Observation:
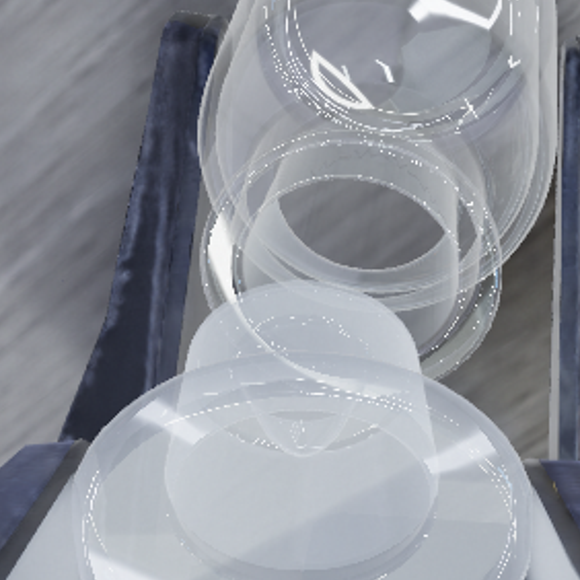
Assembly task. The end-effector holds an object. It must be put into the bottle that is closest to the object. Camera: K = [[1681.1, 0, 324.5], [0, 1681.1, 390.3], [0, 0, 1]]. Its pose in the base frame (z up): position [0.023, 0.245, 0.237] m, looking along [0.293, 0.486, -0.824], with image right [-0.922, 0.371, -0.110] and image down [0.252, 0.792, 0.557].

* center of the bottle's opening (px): [348, 279]
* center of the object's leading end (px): [302, 370]
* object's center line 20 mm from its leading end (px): [301, 531]
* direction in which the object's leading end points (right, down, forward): [-0.01, -0.68, 0.74]
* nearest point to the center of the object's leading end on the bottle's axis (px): [317, 436]
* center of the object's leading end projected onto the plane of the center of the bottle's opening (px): [336, 218]
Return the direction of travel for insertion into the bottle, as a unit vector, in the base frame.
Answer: [0.00, 0.00, -1.00]
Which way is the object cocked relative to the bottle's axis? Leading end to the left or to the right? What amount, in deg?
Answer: left, 8°
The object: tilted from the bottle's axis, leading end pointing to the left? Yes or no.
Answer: yes
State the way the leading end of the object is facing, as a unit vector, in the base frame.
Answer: [0.05, -0.18, -0.98]
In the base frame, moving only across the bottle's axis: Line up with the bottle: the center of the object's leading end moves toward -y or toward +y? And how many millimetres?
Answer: +y, 7.3 mm
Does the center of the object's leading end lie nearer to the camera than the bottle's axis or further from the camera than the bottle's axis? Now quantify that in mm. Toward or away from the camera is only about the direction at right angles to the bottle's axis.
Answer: nearer, 7.0 mm
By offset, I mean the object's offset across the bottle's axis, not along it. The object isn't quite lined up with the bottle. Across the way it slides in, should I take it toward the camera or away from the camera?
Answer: away
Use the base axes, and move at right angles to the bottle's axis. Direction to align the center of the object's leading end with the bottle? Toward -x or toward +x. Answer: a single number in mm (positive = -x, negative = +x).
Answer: -1.5
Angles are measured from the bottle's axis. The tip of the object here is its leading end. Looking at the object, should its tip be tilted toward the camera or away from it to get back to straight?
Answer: away
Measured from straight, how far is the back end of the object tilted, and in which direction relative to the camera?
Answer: 7°, away from the camera
